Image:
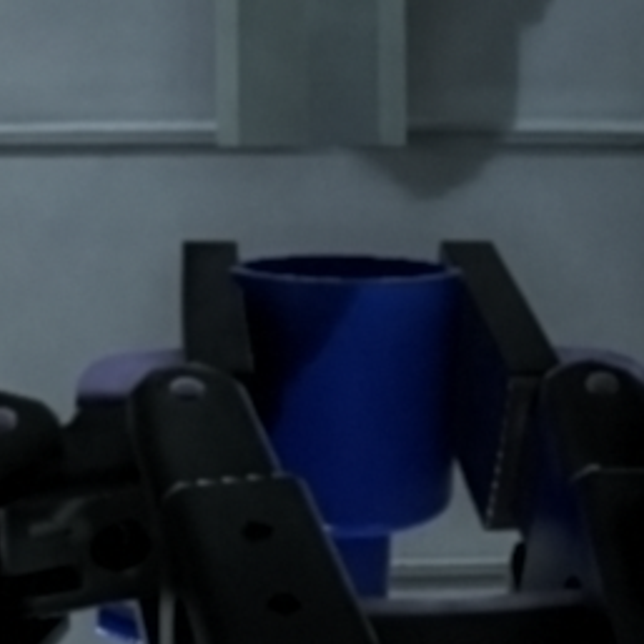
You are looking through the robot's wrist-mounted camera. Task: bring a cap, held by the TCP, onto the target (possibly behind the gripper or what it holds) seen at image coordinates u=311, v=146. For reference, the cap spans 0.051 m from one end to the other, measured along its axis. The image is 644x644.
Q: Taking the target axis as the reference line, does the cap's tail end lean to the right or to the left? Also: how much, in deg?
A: Left, 1 deg
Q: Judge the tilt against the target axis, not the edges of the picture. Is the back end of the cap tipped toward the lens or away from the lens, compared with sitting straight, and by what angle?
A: Away from the lens, 2°
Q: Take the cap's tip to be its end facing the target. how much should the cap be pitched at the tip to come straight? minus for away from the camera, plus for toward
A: -2°
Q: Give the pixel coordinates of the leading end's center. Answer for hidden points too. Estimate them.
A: (344, 266)
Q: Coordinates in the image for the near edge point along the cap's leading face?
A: (346, 281)
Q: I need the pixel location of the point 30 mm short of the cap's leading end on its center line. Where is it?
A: (339, 496)
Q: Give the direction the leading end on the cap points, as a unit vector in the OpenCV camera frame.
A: [0.00, -1.00, -0.08]
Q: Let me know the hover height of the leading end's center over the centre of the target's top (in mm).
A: 15.1 mm
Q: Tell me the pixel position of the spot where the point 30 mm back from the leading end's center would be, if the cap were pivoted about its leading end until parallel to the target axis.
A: (342, 498)
